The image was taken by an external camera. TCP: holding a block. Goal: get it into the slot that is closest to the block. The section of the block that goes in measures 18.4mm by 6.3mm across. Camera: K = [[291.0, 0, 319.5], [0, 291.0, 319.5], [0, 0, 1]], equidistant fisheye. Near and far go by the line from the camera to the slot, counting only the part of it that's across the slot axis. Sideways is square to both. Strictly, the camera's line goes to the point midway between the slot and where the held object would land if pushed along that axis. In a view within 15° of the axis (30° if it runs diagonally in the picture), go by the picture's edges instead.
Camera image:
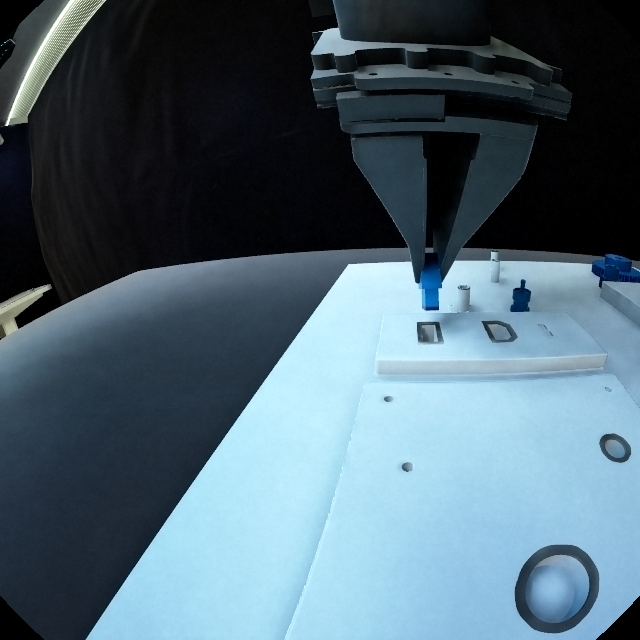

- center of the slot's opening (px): (429, 332)
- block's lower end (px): (430, 309)
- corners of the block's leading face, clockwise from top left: (421, 308), (433, 308), (439, 310), (425, 310)
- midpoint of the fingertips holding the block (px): (426, 273)
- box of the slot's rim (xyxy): [421, 323, 438, 341]
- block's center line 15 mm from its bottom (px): (429, 278)
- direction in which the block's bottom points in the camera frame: [0.05, 0.99, 0.09]
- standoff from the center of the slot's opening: 11.3 mm
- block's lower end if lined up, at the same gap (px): (429, 310)
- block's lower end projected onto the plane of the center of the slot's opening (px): (429, 330)
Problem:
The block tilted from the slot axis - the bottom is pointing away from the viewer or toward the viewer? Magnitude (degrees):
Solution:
19° toward
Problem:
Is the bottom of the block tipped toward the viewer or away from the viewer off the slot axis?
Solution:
toward
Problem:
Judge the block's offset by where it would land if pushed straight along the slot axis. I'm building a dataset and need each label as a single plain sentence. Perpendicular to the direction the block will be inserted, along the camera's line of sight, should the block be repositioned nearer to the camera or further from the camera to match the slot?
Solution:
It should be repositioned nearer to the camera.
